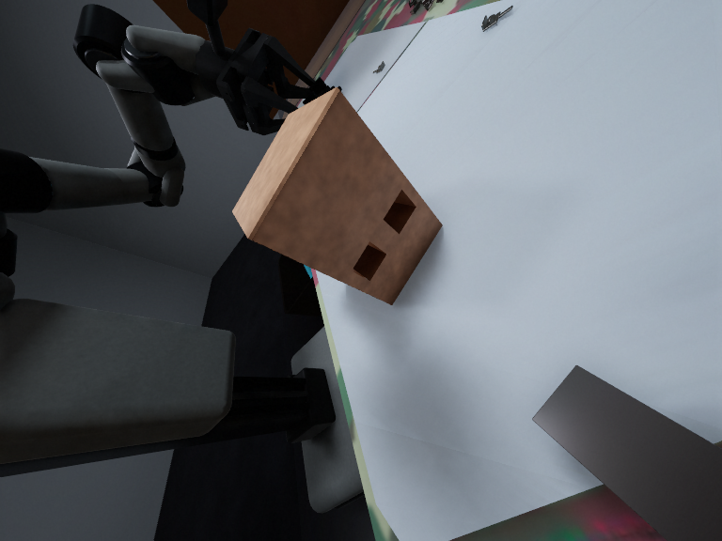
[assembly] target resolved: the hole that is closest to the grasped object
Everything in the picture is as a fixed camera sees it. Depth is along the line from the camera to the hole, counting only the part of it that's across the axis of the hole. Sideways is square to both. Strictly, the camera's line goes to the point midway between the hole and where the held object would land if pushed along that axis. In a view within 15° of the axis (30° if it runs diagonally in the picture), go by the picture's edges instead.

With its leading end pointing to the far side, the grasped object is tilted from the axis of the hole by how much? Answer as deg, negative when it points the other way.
+15

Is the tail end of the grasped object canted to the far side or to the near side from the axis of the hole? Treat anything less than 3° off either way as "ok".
near side

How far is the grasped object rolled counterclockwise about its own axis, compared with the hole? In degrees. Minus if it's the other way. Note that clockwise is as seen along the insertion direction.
0

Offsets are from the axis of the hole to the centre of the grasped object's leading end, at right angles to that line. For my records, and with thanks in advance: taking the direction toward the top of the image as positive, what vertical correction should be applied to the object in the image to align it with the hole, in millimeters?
+3 mm

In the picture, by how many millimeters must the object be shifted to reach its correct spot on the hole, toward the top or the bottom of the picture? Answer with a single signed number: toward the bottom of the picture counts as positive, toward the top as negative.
-3 mm

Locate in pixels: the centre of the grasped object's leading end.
x=562, y=397

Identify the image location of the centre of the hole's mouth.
x=369, y=262

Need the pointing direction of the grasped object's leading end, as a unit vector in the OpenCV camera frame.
[-0.33, -0.32, 0.89]

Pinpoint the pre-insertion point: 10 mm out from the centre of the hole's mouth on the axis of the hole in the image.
x=386, y=271
